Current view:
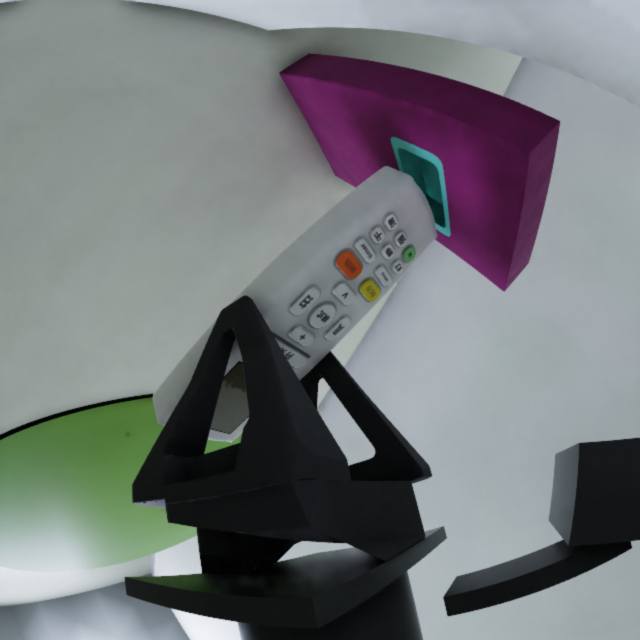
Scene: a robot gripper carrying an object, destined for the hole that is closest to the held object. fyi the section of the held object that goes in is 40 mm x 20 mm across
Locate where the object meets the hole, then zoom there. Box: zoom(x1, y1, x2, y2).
zoom(150, 60, 520, 430)
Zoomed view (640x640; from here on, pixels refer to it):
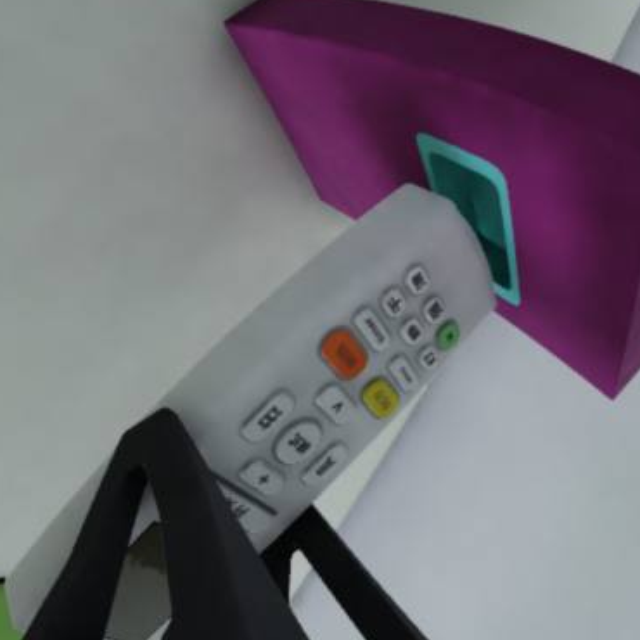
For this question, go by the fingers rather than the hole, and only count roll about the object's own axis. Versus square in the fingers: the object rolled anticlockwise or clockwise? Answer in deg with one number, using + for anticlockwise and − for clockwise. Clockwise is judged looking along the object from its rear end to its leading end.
-1.1
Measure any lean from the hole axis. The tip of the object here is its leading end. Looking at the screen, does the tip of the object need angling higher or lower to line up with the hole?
Lower
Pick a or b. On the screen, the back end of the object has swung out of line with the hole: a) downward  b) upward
a
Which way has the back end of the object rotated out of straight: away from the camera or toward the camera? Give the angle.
Away from the camera, 3.8°
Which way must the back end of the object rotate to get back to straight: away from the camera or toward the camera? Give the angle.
Toward the camera, 3.8°
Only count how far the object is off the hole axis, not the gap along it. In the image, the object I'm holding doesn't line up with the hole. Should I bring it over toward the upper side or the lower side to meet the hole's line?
upper
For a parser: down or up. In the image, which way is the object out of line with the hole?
down
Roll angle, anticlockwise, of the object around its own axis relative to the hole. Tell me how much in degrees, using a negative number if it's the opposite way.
9.5
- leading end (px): [461, 239]
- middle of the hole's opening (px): [473, 224]
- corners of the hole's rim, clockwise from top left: [425, 148], [497, 182], [512, 294], [455, 256]
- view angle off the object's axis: 68.8°
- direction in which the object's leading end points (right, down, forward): [0.71, -0.70, -0.10]
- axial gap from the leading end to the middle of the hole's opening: 5.0 mm
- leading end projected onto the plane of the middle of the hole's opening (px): [474, 227]
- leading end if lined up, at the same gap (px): [460, 236]
